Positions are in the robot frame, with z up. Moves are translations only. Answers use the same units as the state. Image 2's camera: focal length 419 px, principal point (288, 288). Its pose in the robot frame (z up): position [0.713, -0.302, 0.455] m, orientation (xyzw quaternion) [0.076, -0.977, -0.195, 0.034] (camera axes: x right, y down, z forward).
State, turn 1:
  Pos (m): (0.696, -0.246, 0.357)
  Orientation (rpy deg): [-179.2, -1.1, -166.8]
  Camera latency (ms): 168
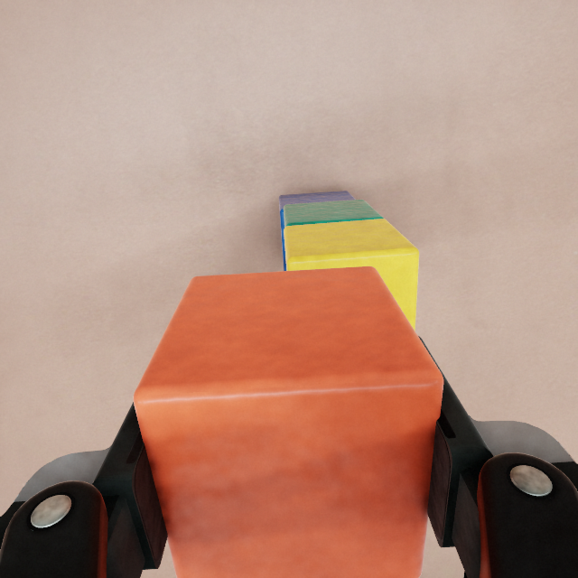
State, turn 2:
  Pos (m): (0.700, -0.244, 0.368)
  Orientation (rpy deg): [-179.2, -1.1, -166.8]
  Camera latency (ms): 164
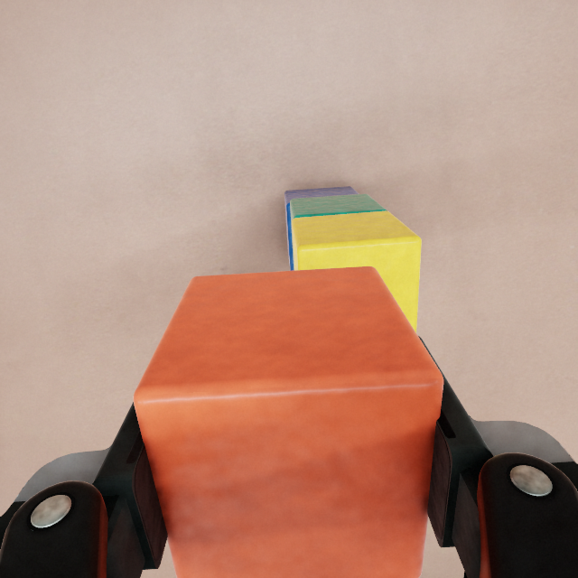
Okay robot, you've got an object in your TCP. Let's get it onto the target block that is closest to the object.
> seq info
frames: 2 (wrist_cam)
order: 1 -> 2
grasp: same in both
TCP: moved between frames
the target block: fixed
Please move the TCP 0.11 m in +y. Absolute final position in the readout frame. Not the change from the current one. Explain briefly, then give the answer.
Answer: Now at (0.700, -0.244, 0.368)
Move by (0.000, 0.110, 0.000)
x: 0.700 + 0.000 = 0.700
y: -0.244 + 0.110 = -0.134
z: 0.368 + 0.000 = 0.368
=> (0.700, -0.134, 0.368)

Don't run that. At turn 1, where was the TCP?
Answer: (0.696, -0.246, 0.357)
